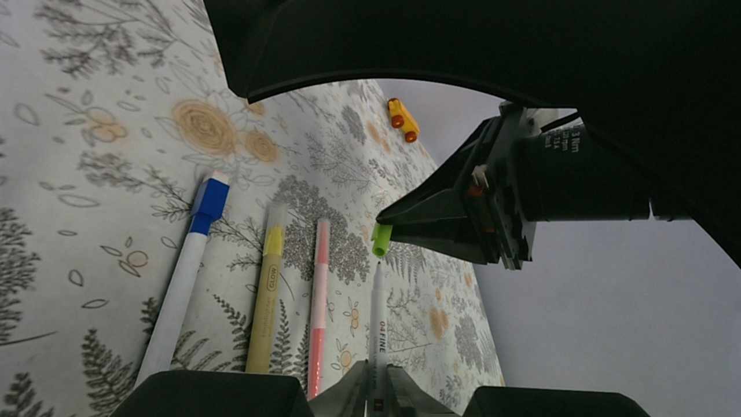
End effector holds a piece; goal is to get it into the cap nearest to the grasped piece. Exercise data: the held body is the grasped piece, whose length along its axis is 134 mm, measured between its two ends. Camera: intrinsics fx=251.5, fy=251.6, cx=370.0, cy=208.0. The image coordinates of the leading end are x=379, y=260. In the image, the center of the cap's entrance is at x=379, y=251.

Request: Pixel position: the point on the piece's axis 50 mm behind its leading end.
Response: x=378, y=336
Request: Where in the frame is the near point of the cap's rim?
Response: x=379, y=247
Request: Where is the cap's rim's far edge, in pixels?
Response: x=378, y=255
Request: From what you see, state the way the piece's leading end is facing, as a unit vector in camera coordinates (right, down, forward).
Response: [0.04, -0.71, 0.70]
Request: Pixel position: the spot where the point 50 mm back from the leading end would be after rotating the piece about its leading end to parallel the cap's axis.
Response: x=362, y=327
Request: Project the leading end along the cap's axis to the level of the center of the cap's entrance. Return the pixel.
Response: x=382, y=249
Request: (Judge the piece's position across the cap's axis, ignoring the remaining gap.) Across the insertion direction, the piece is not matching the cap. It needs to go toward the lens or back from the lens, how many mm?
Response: Back from the lens, 2.9 mm.
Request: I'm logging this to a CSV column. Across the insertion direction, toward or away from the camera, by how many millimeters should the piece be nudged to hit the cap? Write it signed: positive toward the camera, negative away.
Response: -2.9
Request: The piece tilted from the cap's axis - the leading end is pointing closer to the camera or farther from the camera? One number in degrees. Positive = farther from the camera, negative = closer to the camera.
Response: -7.7
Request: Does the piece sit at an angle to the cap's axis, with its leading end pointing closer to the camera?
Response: Yes
